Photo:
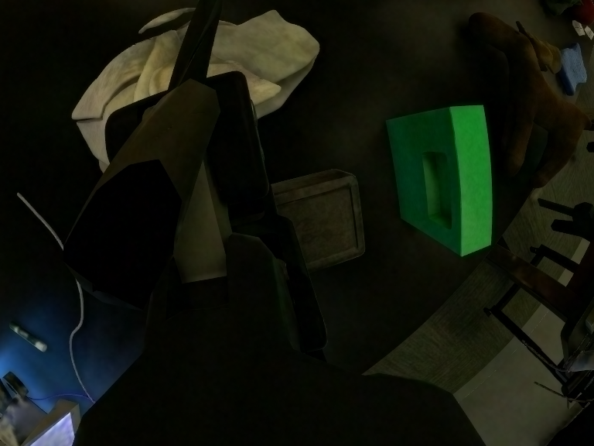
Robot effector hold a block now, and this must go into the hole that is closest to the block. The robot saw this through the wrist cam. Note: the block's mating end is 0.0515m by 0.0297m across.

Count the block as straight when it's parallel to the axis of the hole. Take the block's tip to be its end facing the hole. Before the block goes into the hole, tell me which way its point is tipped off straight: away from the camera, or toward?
Away
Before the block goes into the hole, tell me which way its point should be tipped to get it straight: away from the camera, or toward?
Toward
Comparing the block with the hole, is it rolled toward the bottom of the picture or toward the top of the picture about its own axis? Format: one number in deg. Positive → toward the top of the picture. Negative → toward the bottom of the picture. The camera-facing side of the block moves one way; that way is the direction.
-5.0
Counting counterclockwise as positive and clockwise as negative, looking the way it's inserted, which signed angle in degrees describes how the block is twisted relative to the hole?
-5.0°
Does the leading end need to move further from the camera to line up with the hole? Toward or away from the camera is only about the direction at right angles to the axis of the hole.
yes
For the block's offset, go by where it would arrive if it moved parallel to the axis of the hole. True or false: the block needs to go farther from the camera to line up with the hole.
True
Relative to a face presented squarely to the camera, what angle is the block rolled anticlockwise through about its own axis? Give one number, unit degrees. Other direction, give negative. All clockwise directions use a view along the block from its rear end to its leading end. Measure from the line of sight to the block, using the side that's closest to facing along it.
-22.4
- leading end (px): [353, 209]
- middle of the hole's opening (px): [437, 189]
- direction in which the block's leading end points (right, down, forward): [0.95, -0.27, 0.16]
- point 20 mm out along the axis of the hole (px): [414, 194]
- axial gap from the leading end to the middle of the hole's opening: 66.4 mm
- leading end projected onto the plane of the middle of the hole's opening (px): [441, 187]
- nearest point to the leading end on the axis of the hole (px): [351, 210]
